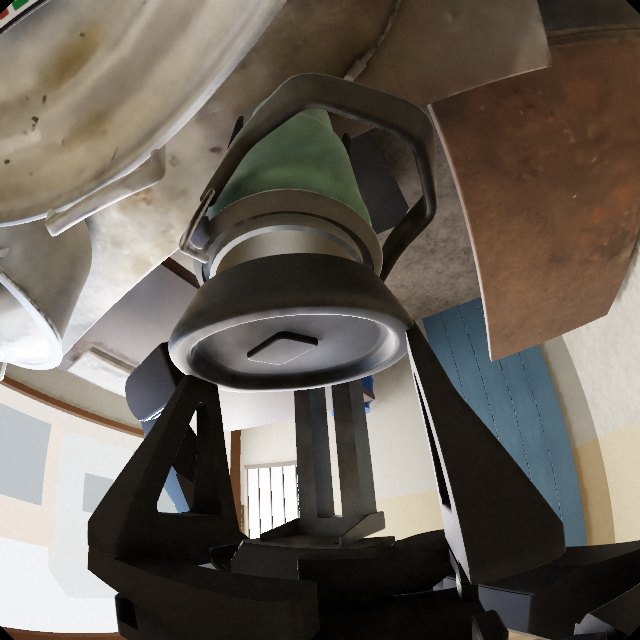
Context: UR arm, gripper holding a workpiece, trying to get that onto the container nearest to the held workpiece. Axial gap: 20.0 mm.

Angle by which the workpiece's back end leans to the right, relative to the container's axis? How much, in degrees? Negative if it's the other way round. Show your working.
Leading end at [287, 315]
10 mm back along its center line: [288, 340]
If it were straight, that would be at [287, 338]
The difference has a component of 1.6 px to the right
At about 2.73 px/mm, that's 1.6 / 2.73 = 0.6 mm
Its back end leans asin(0.6 / 10) = 3° that way, so its leading end points to the left
So: +3

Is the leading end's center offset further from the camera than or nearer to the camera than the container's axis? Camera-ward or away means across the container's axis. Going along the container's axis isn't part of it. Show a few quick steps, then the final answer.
Leading end at [287, 315], container at [287, 287]
Gap along the axis ≈ 20.0 mm
Pushed straight on, it lands at [287, 276]
Its miss has a component of 10.6 px nearer to the camera
Scale that way ≈ 1.52 px/mm
Offset = 10.6 / 1.52 = 7.0 mm
So: nearer

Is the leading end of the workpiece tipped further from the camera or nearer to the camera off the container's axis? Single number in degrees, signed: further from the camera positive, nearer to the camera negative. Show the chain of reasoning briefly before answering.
If it were straight, the workpiece would be seen about 55° from end-on
It's seen about 63° from end-on
Its back end leans 63 - 55 = 8° further from the camera, so its leading end points nearer to the camera
So: -8

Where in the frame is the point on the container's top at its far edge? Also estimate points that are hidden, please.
[287, 329]

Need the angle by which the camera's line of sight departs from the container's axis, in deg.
50

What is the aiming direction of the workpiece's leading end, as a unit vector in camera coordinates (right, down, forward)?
[-0.11, -0.89, 0.43]

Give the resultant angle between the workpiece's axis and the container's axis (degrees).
8
